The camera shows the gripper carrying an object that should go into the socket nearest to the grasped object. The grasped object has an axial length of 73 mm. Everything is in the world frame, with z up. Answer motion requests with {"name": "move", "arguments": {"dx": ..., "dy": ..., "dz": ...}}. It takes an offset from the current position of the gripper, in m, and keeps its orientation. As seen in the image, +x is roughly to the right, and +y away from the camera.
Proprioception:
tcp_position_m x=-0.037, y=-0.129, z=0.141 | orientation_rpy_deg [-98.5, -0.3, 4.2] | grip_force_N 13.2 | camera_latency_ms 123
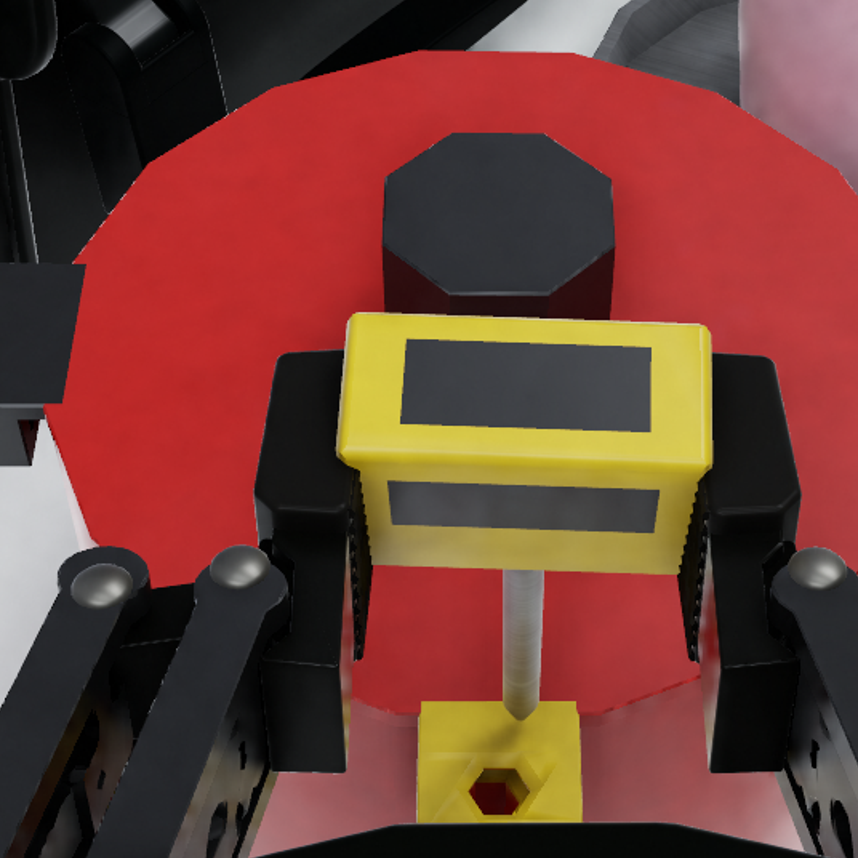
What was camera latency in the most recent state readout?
123 ms

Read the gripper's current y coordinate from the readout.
-0.129

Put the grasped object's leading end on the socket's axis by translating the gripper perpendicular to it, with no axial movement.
{"name": "move", "arguments": {"dx": -0.002, "dy": -0.008, "dz": 0.000}}
